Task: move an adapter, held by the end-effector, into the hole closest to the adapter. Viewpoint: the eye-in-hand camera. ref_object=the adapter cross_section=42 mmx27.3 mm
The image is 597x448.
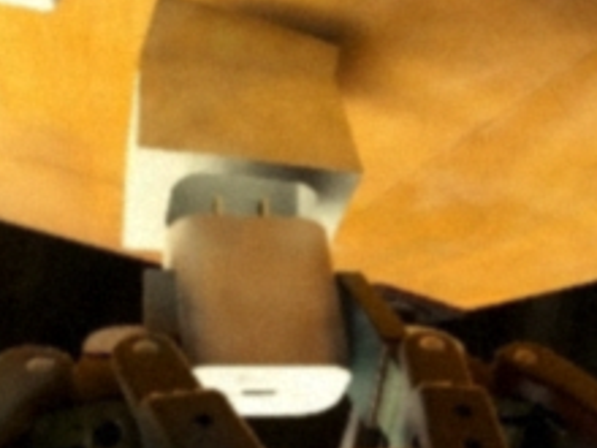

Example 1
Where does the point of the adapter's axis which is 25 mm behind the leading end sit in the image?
[247, 275]
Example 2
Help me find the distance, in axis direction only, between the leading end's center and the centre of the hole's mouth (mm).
4.1
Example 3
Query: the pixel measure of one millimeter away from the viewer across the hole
2.4
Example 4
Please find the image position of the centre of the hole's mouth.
[241, 212]
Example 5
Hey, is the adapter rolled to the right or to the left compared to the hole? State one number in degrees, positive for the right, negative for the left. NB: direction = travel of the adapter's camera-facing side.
-4
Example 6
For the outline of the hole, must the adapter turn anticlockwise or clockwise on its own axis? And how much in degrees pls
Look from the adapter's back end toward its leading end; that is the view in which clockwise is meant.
4 deg clockwise
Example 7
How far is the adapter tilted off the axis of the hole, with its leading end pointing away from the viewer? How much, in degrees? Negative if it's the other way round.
-5
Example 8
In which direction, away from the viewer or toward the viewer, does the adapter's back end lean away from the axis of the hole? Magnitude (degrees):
5 deg away
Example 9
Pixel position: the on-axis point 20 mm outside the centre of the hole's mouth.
[246, 265]
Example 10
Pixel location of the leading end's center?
[239, 200]
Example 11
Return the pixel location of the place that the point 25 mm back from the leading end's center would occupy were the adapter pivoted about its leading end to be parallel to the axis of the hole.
[246, 270]
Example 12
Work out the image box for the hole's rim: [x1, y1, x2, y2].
[165, 172, 317, 247]
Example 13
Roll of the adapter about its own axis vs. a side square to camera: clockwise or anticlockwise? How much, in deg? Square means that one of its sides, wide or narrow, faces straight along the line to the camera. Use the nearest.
13 deg clockwise
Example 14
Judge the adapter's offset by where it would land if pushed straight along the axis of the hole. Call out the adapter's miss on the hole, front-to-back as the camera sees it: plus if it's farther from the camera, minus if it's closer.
-9.2 mm
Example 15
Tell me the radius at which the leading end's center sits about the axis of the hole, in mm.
9.2
